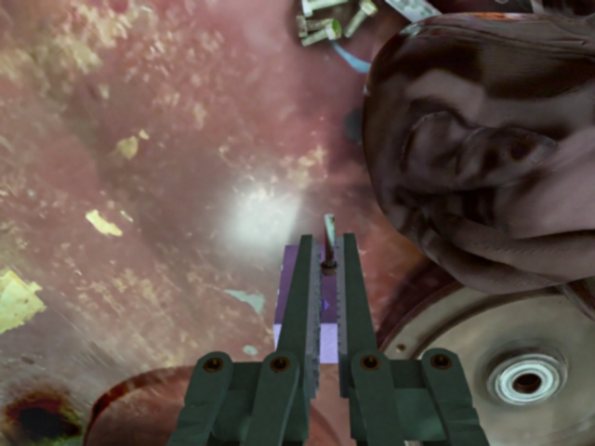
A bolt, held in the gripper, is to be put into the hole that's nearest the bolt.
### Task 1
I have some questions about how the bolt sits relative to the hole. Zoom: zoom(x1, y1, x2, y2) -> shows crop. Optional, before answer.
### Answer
zoom(250, 190, 410, 350)
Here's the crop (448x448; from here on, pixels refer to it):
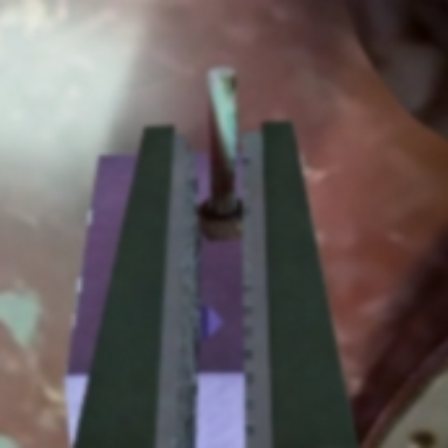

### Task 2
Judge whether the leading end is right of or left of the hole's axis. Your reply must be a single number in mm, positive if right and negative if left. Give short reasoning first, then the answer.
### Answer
Leading end at [223, 230], hole at [191, 322]
Gap along the axis ≈ 19.4 mm
Pushed straight in, it lands at [226, 330]
Its miss has a component of 34.3 px right
Scale that way ≈ 6.15 px/mm
Offset = 34.3 / 6.15 = 5.6 mm
So: 5.6

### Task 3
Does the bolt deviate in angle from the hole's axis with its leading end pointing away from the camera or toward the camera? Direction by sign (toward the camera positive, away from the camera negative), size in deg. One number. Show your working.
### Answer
If it were straight, the bolt would be seen about 57° from end-on
It's seen about 61° from end-on
Its rear end leans 61 - 57 = 4° away from the camera, so its leading end points toward the camera
So: 4

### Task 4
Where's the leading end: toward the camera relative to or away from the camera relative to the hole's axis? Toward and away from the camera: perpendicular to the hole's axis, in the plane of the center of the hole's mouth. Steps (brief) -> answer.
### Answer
Leading end at [223, 230], hole at [191, 322]
Gap along the axis ≈ 19.4 mm
Pushed straight in, it lands at [226, 330]
Its miss has a component of 8.8 px toward the camera
Scale that way ≈ 3.72 px/mm
Offset = 8.8 / 3.72 = 2.4 mm
So: Toward
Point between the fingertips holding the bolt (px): [221, 197]
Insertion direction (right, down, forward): [0.06, 0.89, 0.46]
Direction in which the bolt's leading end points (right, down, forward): [0.06, 0.91, 0.40]
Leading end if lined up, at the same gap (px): [187, 223]
